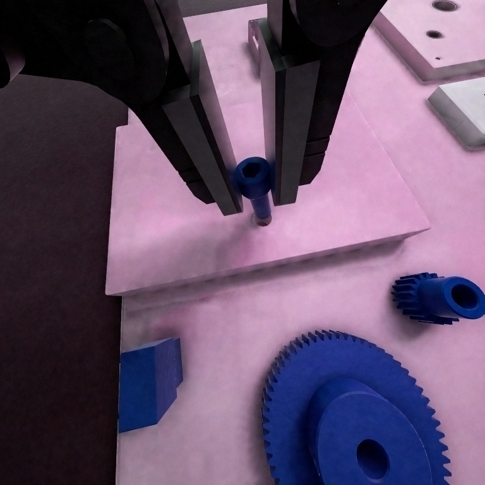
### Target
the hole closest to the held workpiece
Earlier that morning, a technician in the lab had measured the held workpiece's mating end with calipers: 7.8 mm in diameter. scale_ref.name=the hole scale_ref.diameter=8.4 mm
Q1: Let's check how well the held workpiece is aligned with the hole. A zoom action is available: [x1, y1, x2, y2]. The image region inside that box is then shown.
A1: [220, 150, 320, 250]
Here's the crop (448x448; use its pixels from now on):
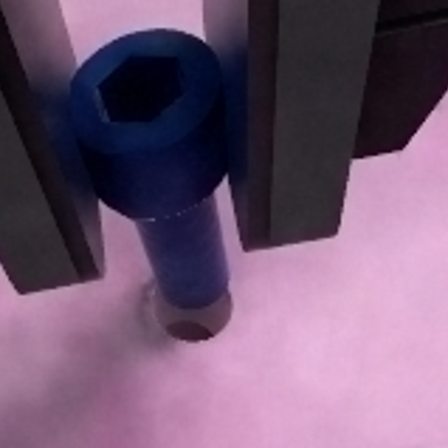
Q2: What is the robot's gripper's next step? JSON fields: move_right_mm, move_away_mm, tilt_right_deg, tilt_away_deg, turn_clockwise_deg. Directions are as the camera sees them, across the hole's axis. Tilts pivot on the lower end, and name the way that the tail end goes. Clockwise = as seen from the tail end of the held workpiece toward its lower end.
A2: {"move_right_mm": 0.2, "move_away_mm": -1.7, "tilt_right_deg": 13, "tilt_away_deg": -2, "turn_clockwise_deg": 0}
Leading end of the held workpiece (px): (194,279)
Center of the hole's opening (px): (192,304)
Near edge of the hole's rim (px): (186,340)
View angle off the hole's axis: 27 degrees
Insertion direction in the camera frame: [0.04, 0.32, 0.94]
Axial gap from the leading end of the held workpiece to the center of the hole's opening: 2.3 mm
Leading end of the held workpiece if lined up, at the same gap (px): (193,294)
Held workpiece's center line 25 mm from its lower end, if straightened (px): (218,114)
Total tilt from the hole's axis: 13 degrees
